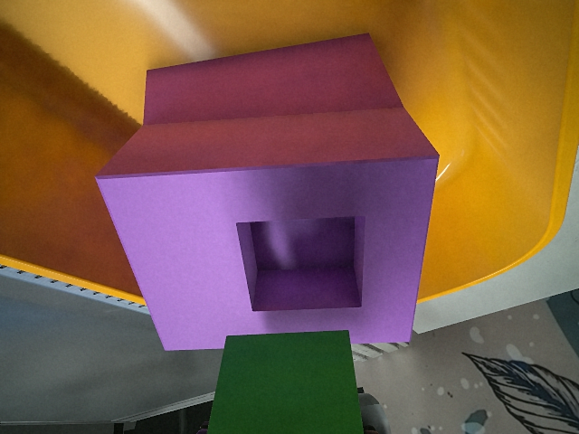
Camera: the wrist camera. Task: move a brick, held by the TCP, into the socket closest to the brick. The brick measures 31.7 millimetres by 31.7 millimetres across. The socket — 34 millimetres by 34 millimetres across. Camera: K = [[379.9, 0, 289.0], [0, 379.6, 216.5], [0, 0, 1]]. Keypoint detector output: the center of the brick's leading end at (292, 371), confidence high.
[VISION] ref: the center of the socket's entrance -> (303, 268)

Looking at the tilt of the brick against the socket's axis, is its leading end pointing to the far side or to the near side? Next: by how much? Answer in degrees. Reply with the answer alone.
Far side, 1°

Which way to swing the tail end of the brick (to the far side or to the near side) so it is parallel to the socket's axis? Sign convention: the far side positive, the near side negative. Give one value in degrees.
+1

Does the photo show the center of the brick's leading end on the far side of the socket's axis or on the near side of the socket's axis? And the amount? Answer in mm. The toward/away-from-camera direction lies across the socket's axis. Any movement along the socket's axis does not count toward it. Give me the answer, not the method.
Far side, 21.8 mm

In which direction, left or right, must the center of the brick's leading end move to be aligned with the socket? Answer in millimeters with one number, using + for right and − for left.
+3.3

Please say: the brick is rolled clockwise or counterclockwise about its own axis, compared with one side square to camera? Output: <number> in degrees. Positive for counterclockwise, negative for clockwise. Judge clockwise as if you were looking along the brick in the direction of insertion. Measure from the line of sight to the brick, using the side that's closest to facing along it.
+6
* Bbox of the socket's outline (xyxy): [235, 215, 365, 311]
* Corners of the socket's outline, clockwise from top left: (235, 222), (365, 215), (361, 307), (252, 311)
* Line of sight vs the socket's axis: 41°

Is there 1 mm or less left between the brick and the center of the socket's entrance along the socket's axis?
No
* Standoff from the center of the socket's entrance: 18.2 mm
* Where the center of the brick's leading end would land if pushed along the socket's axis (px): (292, 320)
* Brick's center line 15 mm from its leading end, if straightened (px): (291, 425)
